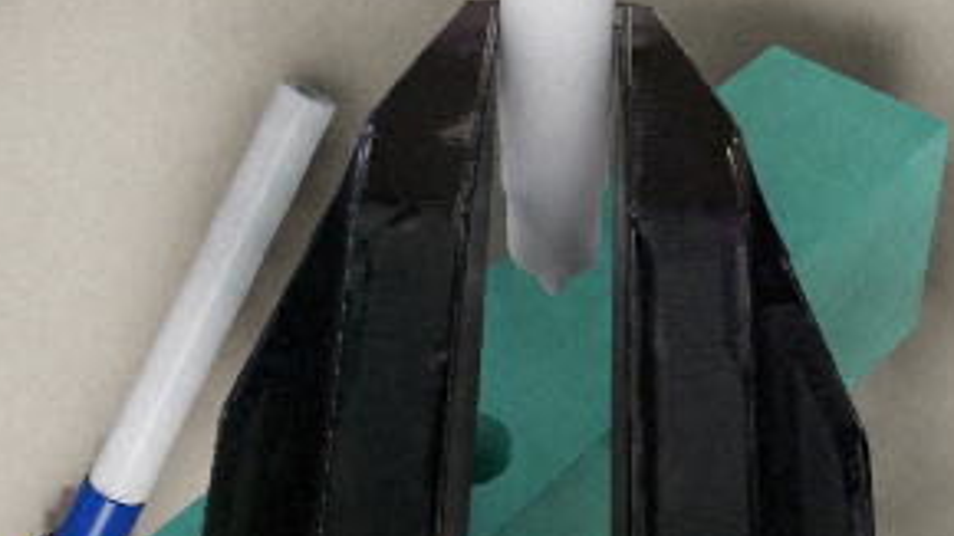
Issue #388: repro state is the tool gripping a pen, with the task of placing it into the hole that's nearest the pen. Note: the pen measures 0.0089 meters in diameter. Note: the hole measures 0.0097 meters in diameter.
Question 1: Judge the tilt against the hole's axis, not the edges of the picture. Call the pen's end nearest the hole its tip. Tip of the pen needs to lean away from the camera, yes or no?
No
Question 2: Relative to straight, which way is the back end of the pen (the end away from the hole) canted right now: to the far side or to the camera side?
Camera side
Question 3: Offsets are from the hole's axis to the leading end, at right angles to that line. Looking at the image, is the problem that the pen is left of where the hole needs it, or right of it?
It's right of it.
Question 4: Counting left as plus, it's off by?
-8.5 mm
